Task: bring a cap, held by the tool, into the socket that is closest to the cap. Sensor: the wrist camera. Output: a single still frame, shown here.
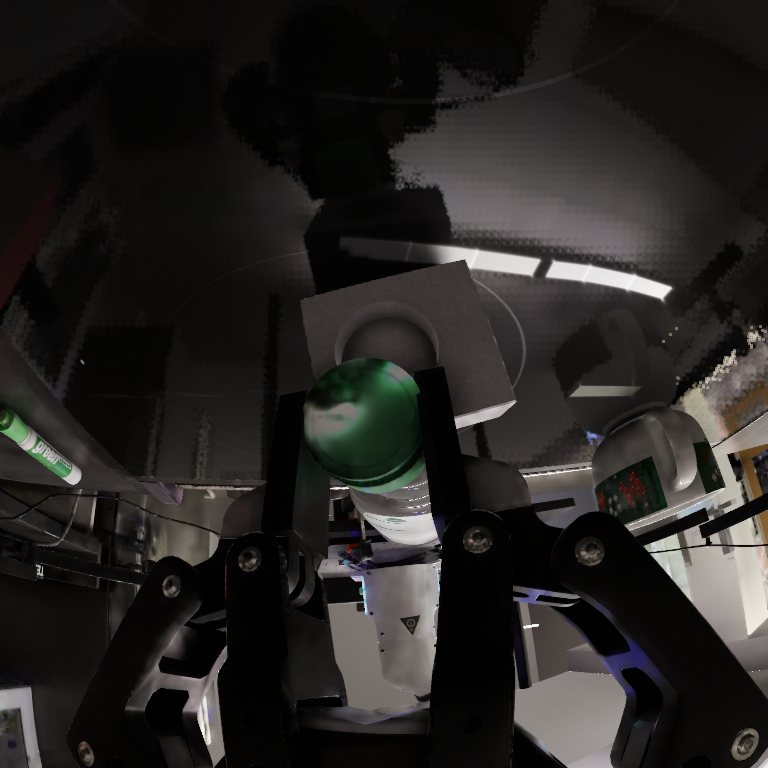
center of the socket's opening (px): (386,348)
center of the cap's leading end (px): (377,438)
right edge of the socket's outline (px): (439,346)
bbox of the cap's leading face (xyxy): [325, 386, 433, 493]
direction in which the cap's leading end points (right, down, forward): [0.19, 0.38, 0.90]
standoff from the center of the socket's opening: 4 mm
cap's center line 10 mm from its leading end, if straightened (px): (374,432)
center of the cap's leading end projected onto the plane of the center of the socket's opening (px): (379,440)
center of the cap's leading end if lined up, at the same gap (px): (385,342)

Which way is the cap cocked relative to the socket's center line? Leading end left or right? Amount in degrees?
right, 7°

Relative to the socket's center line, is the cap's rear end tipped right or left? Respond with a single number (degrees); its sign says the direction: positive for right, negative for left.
-7

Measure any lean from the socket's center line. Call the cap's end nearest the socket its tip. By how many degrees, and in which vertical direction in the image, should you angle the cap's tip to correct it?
7° up

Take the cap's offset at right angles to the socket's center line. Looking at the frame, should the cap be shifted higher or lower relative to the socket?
Higher

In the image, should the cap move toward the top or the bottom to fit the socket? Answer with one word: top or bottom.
top

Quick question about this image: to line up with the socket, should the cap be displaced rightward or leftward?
It should be displaced rightward.

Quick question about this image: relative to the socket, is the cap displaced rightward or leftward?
It's displaced leftward.
